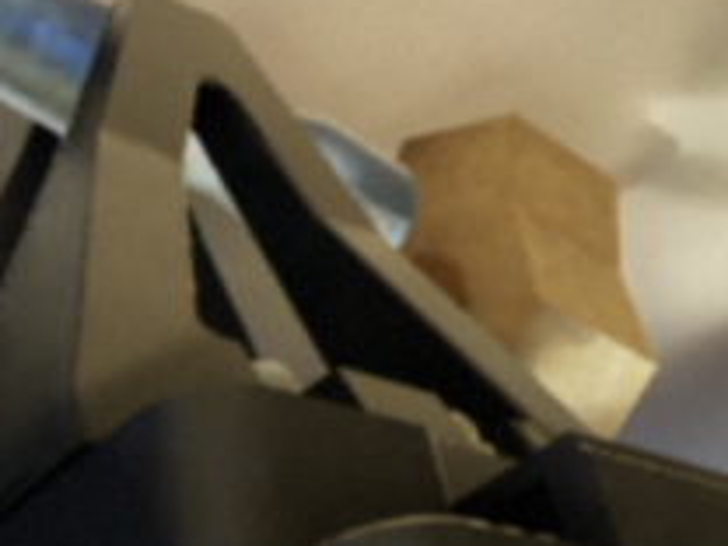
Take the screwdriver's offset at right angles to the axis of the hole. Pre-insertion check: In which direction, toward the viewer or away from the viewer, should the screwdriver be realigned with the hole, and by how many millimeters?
Away from the viewer, 9.7 mm
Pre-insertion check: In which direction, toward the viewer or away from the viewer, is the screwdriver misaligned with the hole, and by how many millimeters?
Toward the viewer, 9.7 mm
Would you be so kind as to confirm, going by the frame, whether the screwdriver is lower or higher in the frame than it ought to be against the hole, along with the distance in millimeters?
Higher, 7.7 mm
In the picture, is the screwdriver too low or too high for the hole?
It's too high in the picture.
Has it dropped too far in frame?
No
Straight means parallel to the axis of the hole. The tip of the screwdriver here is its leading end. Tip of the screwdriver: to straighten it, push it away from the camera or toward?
Away
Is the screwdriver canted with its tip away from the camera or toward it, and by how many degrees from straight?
Tip toward the camera, 6.3°
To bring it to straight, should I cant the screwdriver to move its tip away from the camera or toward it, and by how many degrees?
Tip away from the camera, 6.3°
